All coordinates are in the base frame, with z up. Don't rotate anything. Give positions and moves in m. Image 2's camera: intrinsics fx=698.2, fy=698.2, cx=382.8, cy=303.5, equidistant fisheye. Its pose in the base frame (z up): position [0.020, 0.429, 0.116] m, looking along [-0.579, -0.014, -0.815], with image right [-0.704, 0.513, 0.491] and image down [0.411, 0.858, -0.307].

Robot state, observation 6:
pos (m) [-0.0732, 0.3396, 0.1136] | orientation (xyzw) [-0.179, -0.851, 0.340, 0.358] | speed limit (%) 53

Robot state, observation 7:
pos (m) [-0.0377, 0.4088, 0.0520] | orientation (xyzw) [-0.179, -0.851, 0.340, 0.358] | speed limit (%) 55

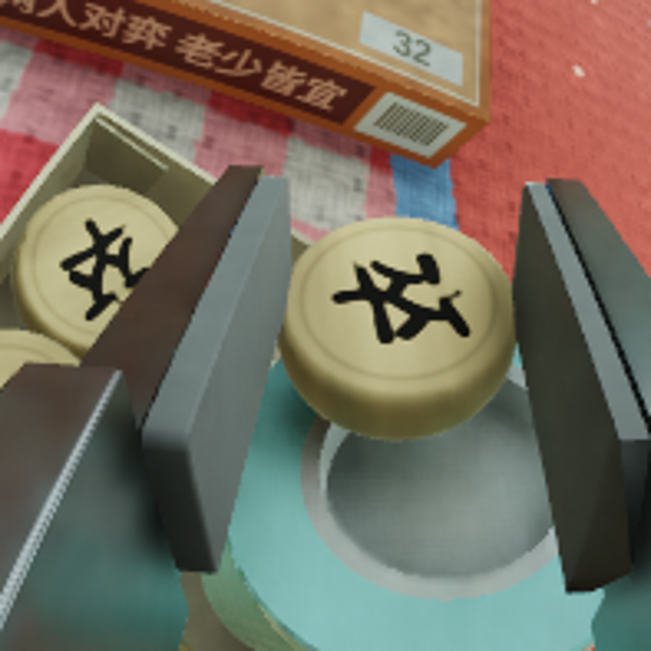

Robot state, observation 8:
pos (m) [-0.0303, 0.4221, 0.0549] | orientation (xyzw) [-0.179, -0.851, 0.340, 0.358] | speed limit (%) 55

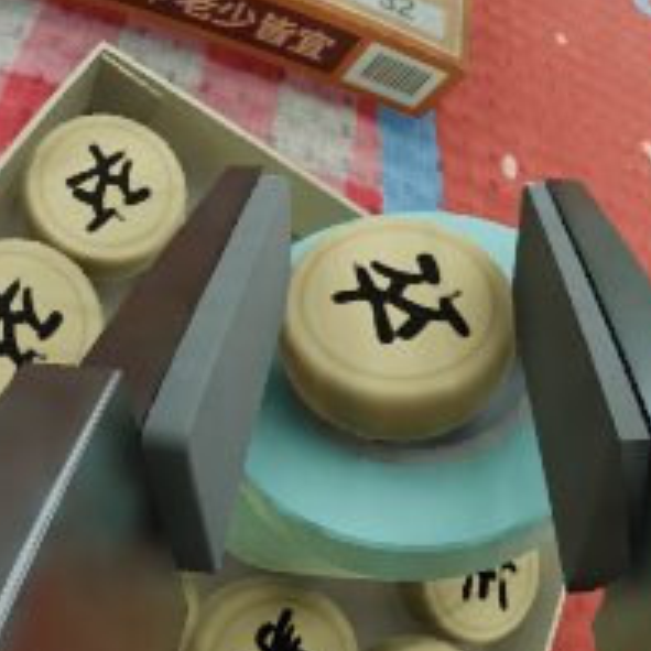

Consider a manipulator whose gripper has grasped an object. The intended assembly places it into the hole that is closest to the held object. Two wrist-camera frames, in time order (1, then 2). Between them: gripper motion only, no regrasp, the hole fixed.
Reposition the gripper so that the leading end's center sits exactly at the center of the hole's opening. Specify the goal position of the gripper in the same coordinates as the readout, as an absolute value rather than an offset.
[-0.0337, 0.4233, 0.0547]

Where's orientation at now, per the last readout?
[-0.179, -0.851, 0.340, 0.358]

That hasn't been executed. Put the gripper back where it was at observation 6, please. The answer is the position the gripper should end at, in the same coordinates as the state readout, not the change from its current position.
[-0.0732, 0.3396, 0.1136]

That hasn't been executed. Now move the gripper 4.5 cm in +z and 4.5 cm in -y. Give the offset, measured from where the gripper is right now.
[0.0000, -0.0450, 0.0450]
